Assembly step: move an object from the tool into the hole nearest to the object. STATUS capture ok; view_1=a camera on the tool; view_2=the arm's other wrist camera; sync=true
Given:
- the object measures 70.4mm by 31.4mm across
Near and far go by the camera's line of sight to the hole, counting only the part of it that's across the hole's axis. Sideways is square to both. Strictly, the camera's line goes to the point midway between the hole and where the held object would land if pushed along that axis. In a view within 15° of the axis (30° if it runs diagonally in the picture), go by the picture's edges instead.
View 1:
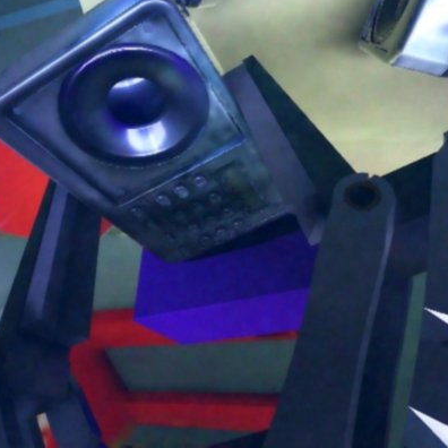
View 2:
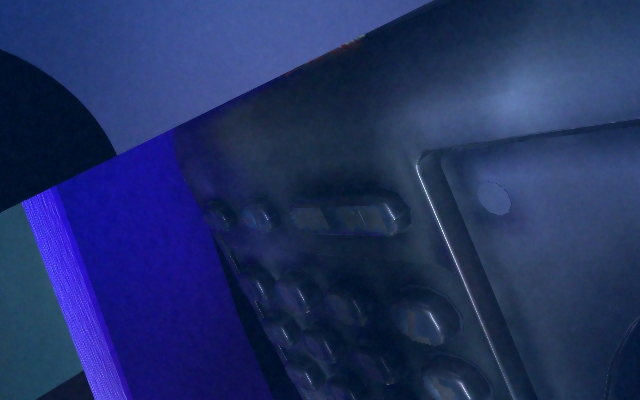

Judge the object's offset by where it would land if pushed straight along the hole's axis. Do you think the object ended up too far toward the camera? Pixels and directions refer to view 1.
Yes
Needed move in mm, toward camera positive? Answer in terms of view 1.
-8.4 mm
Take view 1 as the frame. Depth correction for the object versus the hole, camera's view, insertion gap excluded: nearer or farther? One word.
farther
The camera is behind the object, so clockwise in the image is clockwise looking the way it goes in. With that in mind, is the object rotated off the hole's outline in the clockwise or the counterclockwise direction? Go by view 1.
It's rotated off in the counterclockwise direction.
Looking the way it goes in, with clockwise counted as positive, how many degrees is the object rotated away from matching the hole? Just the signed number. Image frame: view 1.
-11
